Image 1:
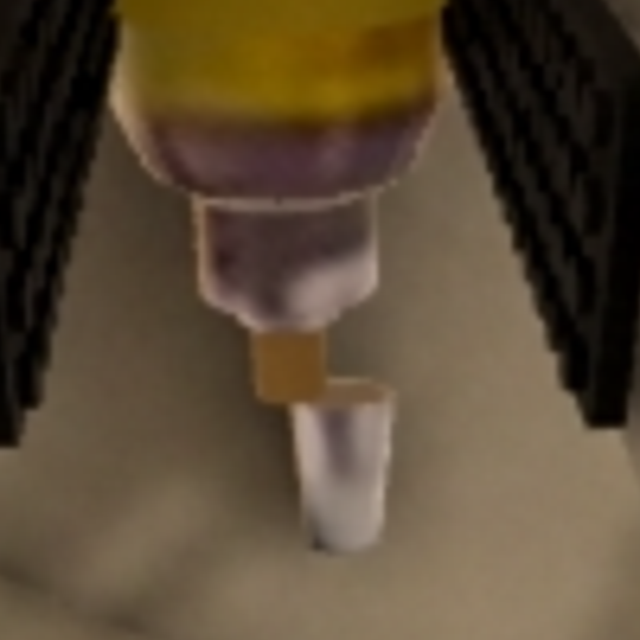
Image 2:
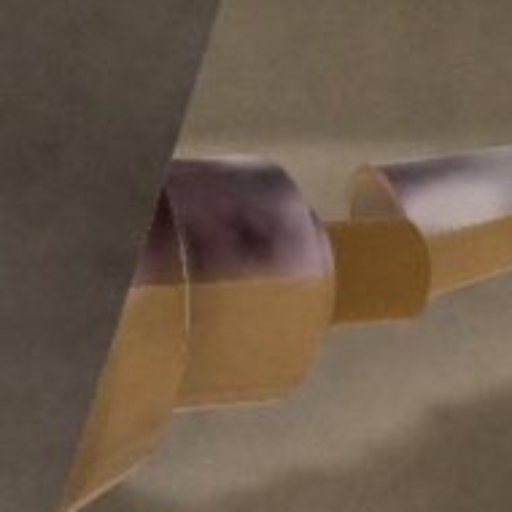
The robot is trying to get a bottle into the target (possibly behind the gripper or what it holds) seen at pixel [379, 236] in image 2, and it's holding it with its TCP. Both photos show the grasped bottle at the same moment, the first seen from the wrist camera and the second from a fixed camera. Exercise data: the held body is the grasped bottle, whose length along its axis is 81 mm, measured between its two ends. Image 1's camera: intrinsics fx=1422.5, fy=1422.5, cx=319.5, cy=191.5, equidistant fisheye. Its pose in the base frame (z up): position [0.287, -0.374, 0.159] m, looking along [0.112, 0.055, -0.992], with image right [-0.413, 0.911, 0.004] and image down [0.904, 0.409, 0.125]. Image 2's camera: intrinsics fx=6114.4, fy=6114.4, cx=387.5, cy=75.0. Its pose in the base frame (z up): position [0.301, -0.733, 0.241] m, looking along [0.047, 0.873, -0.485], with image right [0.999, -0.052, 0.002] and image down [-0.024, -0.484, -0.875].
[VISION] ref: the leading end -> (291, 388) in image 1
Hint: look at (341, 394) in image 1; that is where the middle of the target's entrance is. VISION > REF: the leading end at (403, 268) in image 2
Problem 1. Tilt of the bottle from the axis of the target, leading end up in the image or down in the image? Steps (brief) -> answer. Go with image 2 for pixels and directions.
Leading end at (403, 268)
20 mm back along its center line: (156, 287)
If it were straight, that would be at (151, 329)
The difference has a component of 39.7 px up in the image
At about 14.41 px/mm, that's 39.7 / 14.41 = 2.8 mm
Its back end leans asin(2.8 / 20) = 8° that way, so its leading end points down in the image
Final answer: down
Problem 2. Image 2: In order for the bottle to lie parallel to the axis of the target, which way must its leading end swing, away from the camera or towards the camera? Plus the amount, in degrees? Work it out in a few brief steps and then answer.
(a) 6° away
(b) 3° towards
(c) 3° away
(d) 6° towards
If it were straight, the bottle would be seen about 65° from end-on
It's seen about 59° from end-on
Its back end leans 65 - 59 = 6° towards the camera, so its leading end points away from the camera
Final answer: d
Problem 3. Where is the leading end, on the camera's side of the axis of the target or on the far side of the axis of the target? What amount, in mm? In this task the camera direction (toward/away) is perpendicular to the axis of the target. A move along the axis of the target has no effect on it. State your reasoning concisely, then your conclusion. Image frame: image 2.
Image 2: leading end at (403, 268), target at (379, 236)
Image 1: leading end at (291, 388), target at (341, 394)
Let g be the gap along the axis, d the offset away from image 2's camera, and s the offset downward in image 2
s ≈ 2.6 mm
In image 2 it looks -1.1 mm out along the axis: 0.91 g + 0.42 d = -1.1
In image 1 it looks -5.1 mm across the axis (right is positive): 0.83 d - 0.56 s = -5.1
Solving: g = 0.8 mm, d = -4.4 mm
Final answer: camera's side, 4.4 mm
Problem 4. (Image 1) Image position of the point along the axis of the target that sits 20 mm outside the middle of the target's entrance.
(339, 202)
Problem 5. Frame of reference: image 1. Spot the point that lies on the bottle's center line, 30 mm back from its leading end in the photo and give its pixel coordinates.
(281, 105)
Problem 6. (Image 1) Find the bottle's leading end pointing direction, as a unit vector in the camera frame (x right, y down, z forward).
[0.02, 0.94, 0.33]
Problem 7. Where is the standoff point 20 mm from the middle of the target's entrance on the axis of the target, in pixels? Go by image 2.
(128, 296)
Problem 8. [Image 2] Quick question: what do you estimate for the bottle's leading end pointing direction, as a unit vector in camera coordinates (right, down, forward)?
[0.86, -0.05, 0.51]
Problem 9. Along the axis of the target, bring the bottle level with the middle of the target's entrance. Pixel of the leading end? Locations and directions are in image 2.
(413, 266)
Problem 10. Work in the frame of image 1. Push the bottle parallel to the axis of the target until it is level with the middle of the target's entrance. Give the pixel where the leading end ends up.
(291, 396)
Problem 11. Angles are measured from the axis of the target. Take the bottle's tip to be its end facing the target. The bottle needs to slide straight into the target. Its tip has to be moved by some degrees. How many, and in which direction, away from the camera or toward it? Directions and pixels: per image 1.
10 degrees, toward the camera.
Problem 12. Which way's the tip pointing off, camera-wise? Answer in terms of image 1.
Away from the camera.
